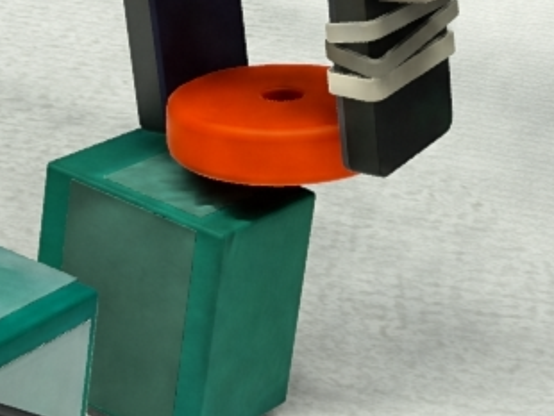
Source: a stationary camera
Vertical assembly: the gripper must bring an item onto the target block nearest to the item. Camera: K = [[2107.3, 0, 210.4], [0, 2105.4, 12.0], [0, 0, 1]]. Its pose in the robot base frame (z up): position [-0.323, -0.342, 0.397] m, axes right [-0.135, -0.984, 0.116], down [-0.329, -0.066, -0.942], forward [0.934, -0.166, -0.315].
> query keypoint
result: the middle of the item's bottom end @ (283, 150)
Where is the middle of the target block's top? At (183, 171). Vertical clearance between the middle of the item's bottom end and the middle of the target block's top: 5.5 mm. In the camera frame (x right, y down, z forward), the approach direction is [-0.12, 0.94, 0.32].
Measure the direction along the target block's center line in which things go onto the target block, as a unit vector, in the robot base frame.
[0.00, 0.00, -1.00]
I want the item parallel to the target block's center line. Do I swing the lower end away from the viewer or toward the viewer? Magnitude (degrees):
3° away
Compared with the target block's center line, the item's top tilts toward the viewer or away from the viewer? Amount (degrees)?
3° away
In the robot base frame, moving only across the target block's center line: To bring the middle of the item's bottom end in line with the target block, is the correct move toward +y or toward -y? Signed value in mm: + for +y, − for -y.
15.0
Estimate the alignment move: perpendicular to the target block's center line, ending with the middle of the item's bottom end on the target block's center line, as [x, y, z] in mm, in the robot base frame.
[2.4, 15.0, 0.0]
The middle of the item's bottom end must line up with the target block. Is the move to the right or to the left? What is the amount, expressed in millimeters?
15.1 mm left
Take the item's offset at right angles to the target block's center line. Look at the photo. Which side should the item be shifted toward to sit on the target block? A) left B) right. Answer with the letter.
A
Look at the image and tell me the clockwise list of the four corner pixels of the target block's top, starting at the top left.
(46, 156), (148, 118), (319, 184), (222, 229)
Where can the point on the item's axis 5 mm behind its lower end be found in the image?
(282, 119)
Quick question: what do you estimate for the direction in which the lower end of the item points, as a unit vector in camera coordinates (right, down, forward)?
[0.03, 0.96, 0.26]
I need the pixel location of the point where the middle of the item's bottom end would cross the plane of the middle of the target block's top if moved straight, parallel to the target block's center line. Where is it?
(279, 182)
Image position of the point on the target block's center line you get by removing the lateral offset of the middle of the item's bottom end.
(187, 138)
